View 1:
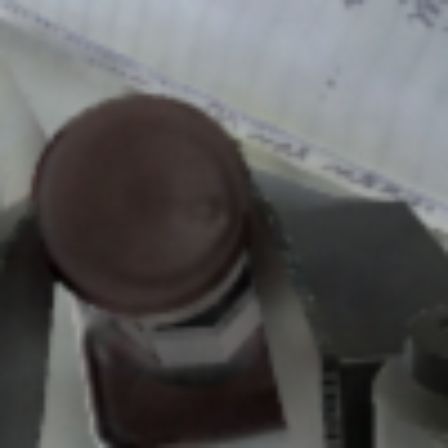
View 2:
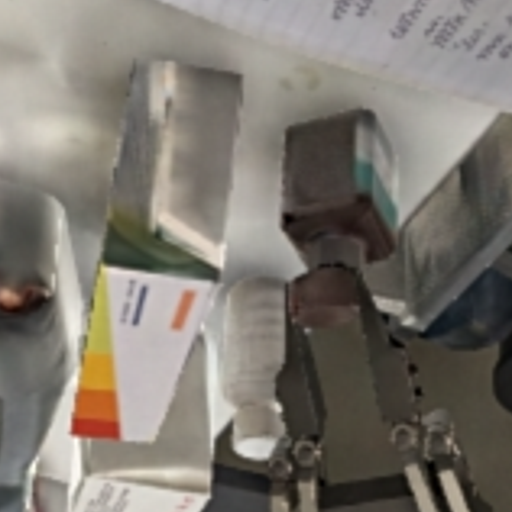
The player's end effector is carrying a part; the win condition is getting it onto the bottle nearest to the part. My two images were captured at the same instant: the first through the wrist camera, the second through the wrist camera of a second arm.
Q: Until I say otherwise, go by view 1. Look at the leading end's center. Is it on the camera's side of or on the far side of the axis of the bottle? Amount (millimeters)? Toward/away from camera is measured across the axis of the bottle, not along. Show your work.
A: View 1: leading end at (149, 224), bottle at (182, 264)
View 2: leading end at (324, 281), bottle at (336, 278)
Let g be the gap along the axis, d the offset away from view 1's camera, and s the offset to the right in view 1
s ≈ -2.8 mm
In view 1 it looks 6.3 mm out along the axis: 0.4 g + 0.92 d + 0.03 s = 6.3
In view 2 it looks 1.1 mm out along the axis: 0.82 g - 0.52 d - 0.24 s = 1.1
Solving: g = 3.9 mm, d = 5.3 mm
=> Far side, 5.3 mm
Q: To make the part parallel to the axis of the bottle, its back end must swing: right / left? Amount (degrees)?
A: 0°
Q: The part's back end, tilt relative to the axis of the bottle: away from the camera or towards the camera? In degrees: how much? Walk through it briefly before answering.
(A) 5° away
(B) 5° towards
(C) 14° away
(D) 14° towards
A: Leading end at (149, 224)
10 mm back along its center line: (144, 207)
If it were straight, that would be at (138, 189)
The difference has a component of 17.7 px towards the camera
At about 7.03 px/mm, that's 17.7 / 7.03 = 2.5 mm
Its back end leans asin(2.5 / 10) = 14° that way, so its leading end points away from the camera
=> D
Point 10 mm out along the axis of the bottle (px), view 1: (174, 233)
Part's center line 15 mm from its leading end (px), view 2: (327, 317)
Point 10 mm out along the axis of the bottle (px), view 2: (335, 299)
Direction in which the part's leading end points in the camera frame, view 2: [-0.08, -0.96, 0.26]
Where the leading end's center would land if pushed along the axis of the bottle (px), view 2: (324, 272)
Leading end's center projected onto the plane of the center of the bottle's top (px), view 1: (153, 236)
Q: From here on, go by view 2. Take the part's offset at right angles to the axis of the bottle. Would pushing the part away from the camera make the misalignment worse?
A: No
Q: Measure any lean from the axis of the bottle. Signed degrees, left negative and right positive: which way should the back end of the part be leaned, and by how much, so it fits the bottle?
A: -6°
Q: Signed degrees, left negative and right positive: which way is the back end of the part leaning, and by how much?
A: +6°
